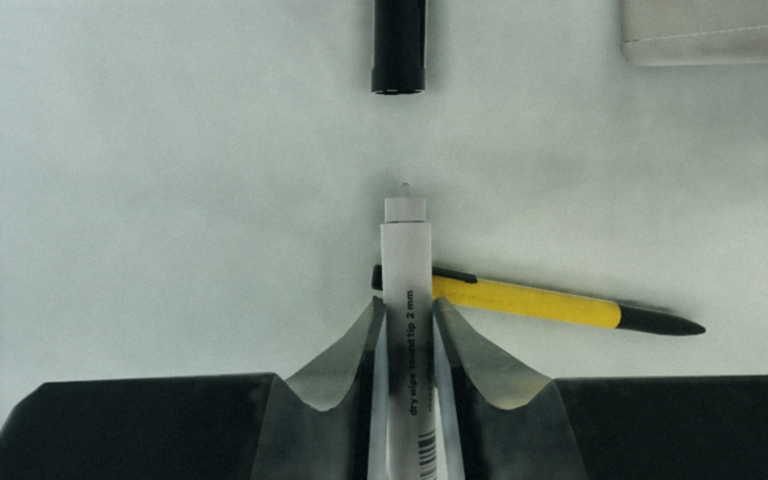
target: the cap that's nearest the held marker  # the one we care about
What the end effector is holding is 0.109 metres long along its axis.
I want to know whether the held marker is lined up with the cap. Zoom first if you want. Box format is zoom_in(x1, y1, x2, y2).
zoom_in(290, 30, 600, 340)
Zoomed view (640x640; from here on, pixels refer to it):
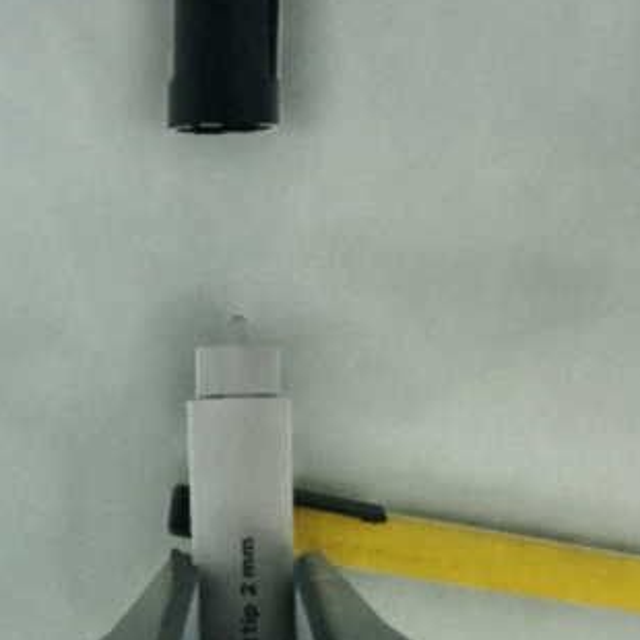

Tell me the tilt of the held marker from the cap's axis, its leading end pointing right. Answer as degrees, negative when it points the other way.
-1

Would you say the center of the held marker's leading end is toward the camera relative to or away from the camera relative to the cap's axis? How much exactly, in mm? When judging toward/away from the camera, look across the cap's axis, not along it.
Hard to tell from this view: somewhere between 2 mm toward and 12 mm away. A closer look or another angle would help.

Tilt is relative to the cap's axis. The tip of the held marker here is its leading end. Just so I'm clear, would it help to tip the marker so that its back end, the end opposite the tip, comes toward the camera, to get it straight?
No

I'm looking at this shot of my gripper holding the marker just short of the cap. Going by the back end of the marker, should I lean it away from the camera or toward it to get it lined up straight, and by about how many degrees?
Away from the camera, 14°
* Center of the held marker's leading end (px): [237, 314]
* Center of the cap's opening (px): [223, 129]
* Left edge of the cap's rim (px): [175, 130]
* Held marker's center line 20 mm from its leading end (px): [241, 445]
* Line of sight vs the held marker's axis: 82 deg
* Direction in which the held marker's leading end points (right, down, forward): [-0.03, -1.00, 0.01]
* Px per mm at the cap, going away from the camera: 0.6
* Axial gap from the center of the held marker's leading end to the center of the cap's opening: 27 mm
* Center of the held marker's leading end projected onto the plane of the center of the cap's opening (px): [234, 130]
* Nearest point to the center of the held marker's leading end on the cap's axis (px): [227, 316]
